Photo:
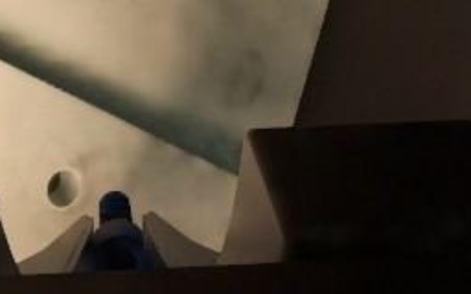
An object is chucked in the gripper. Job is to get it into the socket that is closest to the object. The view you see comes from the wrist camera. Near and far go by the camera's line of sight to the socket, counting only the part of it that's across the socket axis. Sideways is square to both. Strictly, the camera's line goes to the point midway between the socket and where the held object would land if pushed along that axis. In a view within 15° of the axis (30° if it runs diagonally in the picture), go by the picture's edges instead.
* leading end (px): (114, 205)
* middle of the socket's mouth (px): (63, 188)
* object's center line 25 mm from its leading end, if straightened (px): (164, 231)
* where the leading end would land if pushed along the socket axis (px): (90, 193)
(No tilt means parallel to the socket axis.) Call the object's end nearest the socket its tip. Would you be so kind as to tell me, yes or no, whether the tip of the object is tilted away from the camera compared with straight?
Yes
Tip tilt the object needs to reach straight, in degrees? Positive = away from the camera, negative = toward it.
-15°
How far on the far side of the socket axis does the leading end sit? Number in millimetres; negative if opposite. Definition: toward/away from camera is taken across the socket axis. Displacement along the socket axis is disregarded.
8.0
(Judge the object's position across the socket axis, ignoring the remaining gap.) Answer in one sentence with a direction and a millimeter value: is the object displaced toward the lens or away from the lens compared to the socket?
It is displaced 8.0 mm away from the lens.
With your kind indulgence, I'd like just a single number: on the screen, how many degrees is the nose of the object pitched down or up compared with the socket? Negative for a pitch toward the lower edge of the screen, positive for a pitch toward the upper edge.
+20°
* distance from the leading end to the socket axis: 8.2 mm
